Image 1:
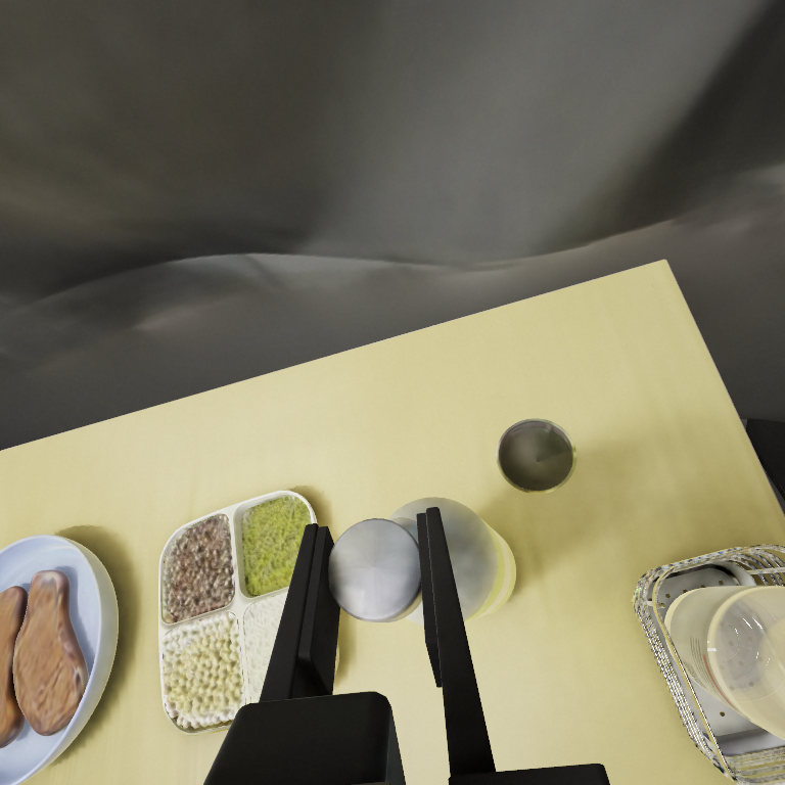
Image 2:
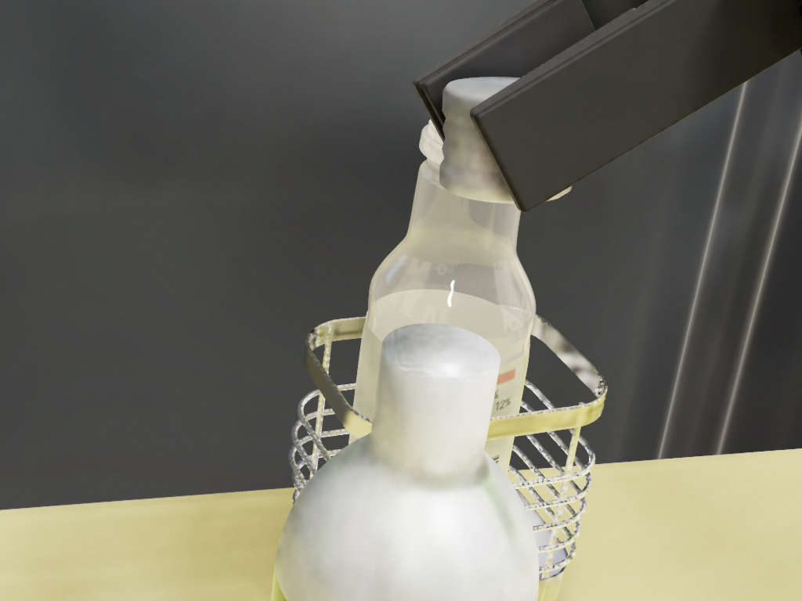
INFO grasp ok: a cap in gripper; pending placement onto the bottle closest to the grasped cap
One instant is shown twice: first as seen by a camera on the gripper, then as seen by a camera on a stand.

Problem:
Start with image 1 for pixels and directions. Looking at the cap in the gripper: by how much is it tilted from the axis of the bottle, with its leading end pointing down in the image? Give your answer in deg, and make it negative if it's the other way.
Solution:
5
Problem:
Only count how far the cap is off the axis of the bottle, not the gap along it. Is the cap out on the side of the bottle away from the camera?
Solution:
No
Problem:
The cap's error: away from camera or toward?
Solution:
Toward the camera.
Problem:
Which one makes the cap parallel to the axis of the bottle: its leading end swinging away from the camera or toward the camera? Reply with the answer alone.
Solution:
Toward
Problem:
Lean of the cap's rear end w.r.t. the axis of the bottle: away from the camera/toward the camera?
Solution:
Toward
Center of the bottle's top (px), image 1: (400, 550)
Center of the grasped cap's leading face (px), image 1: (386, 574)
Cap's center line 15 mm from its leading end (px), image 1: (378, 570)
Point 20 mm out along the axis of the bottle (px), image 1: (384, 546)
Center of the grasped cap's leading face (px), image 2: (504, 188)
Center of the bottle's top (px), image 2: (441, 352)
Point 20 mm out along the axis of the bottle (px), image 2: (453, 273)
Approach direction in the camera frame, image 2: [-0.12, 0.88, 0.46]
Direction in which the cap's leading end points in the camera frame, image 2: [-0.03, 0.95, 0.32]
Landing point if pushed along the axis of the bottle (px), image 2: (479, 338)
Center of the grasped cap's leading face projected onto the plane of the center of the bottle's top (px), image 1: (416, 577)
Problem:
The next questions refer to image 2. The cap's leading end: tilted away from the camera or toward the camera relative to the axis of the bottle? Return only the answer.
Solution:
Toward
